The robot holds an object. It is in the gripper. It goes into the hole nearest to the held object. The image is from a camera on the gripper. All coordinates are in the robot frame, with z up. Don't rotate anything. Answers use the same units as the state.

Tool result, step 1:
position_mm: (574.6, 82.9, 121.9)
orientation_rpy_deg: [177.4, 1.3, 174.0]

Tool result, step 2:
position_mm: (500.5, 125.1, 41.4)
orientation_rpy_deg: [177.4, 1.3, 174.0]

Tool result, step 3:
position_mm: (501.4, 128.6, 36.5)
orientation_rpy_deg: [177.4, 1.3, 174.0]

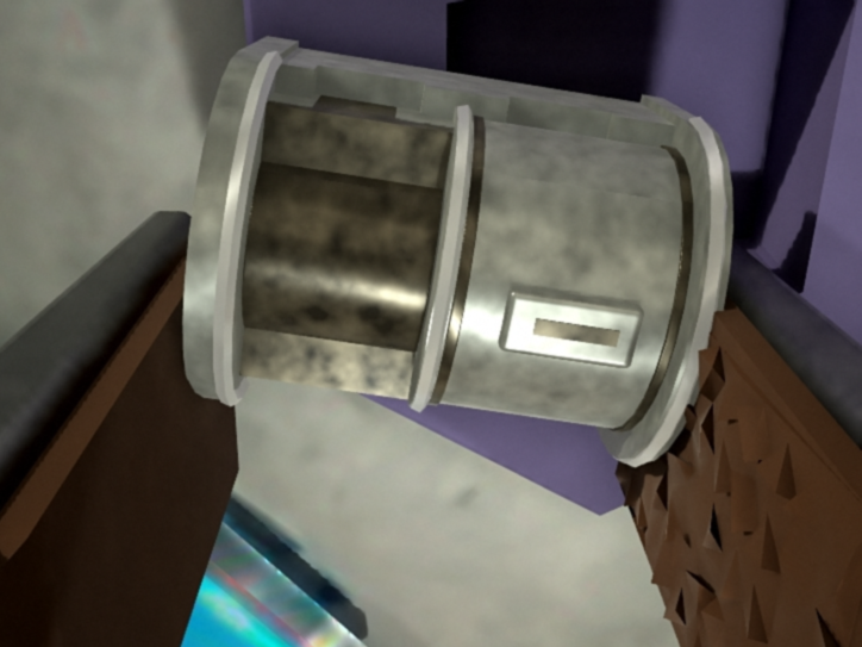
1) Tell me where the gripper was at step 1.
(574.6, 82.9, 121.9)
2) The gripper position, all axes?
(501.4, 128.6, 36.5)
